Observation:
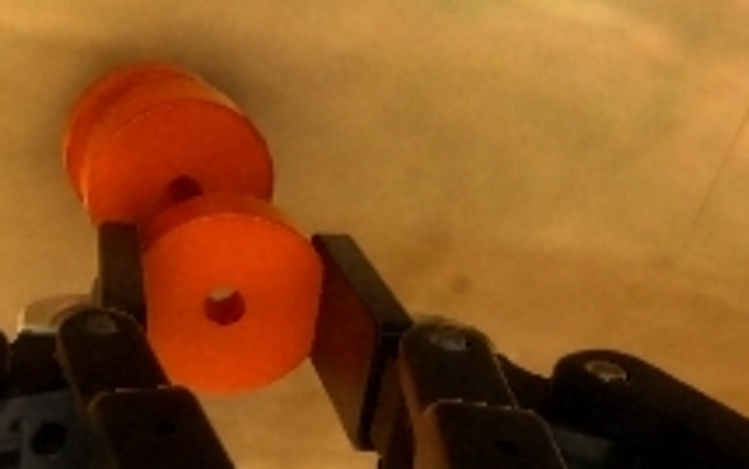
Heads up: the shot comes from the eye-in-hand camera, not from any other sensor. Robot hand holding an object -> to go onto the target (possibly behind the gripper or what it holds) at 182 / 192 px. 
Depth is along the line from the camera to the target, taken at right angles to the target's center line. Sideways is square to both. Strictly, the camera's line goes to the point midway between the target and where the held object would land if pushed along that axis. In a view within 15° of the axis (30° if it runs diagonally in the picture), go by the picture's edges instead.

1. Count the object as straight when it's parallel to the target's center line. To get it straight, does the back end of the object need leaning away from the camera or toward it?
Away from the camera
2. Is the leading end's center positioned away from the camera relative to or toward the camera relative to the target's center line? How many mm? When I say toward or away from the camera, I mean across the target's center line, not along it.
away, 14.9 mm
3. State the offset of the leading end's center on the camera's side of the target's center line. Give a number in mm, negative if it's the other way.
-14.9
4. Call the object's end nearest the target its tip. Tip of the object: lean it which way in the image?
Left
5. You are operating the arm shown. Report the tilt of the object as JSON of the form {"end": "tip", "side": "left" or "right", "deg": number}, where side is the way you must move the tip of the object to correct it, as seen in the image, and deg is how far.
{"end": "tip", "side": "left", "deg": 6}
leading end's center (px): (218, 282)
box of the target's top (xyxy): [87, 100, 275, 277]
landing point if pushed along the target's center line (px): (204, 257)
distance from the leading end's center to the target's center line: 15.2 mm
